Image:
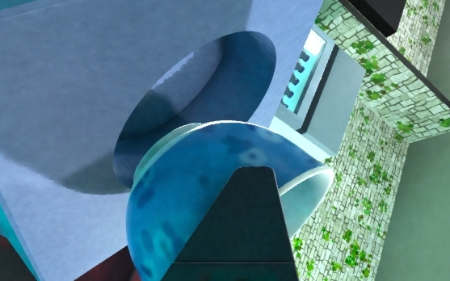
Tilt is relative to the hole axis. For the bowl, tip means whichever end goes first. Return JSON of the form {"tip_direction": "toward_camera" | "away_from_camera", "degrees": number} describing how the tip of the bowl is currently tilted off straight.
{"tip_direction": "away_from_camera", "degrees": 3}

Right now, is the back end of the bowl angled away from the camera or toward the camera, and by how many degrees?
Toward the camera, 3 degrees

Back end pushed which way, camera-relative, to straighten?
Away from the camera.

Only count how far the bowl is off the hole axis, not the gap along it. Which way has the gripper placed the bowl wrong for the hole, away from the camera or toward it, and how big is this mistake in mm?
Away from the camera, 5.4 mm.

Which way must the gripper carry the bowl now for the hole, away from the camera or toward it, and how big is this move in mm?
Toward the camera, 5.4 mm.

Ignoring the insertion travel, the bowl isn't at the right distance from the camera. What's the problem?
It's too far from the camera.

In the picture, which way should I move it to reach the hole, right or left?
right

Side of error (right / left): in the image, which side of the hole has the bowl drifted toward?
Left

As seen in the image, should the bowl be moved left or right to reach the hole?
Right
